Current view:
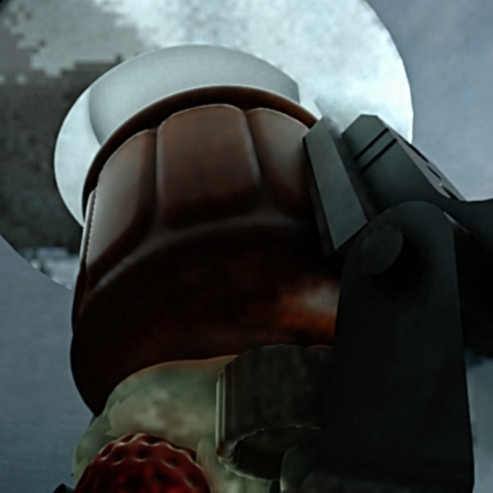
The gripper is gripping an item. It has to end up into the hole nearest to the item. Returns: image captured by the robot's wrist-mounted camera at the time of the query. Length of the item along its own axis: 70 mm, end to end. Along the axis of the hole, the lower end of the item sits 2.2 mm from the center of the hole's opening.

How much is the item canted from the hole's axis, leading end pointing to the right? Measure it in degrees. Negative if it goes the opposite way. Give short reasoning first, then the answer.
Leading end at (219, 200)
50 mm back along its center line: (252, 415)
If it were straight, that would be at (239, 414)
The difference has a component of 12.9 px to the right
At about 7.0 px/mm, that's 12.9 / 7.0 = 1.8 mm
Its tail end leans asin(1.8 / 50) = 2° that way, so its leading end points to the left
Answer: -2

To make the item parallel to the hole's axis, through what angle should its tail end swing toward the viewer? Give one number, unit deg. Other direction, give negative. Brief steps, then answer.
Leading end at (219, 200)
50 mm back along its center line: (252, 415)
If it were straight, that would be at (239, 414)
The difference has a component of 2.5 px away from the viewer
At about 3.59 px/mm, that's 2.5 / 3.59 = 0.7 mm
Its tail end leans asin(0.7 / 50) = 1° that way, so its leading end points toward the viewer
Answer: 1

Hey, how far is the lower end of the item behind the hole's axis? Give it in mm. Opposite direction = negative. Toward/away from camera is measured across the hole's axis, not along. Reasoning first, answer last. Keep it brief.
Leading end at (219, 200), hole at (198, 177)
Gap along the axis ≈ 2.2 mm
Pushed straight in, it lands at (219, 195)
Its miss has a component of 19.5 px away from the viewer
Scale that way ≈ 3.27 px/mm
Offset = 19.5 / 3.27 = 6.0 mm
Answer: 6.0

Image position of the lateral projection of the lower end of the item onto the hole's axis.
(198, 182)
